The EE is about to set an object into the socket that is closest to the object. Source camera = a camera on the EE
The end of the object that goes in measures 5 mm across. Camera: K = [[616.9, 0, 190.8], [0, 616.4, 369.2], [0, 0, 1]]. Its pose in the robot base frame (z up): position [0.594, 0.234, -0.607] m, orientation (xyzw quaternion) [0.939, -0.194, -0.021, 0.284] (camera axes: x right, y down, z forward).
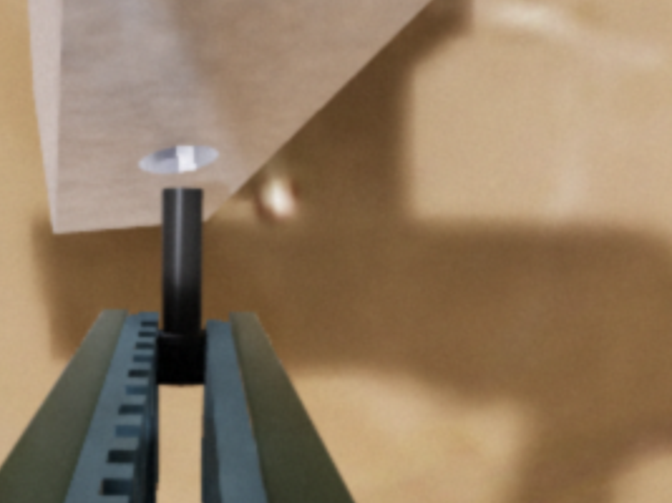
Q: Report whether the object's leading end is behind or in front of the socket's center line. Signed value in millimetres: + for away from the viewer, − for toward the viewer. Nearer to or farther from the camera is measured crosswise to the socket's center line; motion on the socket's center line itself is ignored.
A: -3

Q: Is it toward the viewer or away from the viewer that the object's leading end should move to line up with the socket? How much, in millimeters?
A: away, 3 mm

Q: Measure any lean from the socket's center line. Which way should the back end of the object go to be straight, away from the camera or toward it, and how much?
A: Toward the camera, 8 degrees.

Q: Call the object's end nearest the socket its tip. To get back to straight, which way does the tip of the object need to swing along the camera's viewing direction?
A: Away from the camera

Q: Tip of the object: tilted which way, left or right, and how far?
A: 8° to the right

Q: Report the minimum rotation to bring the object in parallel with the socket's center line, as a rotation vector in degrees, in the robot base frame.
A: [-6, 6, 7]

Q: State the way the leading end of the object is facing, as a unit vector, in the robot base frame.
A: [0.38, 0.83, -0.40]

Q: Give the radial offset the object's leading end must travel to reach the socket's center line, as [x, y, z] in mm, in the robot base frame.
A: [-0.3, -1.3, -2.2]

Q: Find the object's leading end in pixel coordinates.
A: (182, 190)

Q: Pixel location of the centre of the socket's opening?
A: (178, 160)

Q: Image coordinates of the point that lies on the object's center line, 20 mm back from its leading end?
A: (182, 356)

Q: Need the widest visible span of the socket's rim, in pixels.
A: 80 px

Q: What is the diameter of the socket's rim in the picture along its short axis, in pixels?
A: 25 px

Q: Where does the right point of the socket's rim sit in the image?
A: (219, 154)

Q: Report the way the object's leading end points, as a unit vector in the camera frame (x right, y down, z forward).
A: [0.00, -0.99, -0.16]

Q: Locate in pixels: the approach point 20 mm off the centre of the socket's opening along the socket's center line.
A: (200, 321)

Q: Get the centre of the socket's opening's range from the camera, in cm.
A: 8.0 cm

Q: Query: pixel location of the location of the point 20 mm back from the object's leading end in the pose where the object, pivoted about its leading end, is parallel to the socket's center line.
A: (204, 356)

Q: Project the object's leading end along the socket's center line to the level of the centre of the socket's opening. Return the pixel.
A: (177, 153)
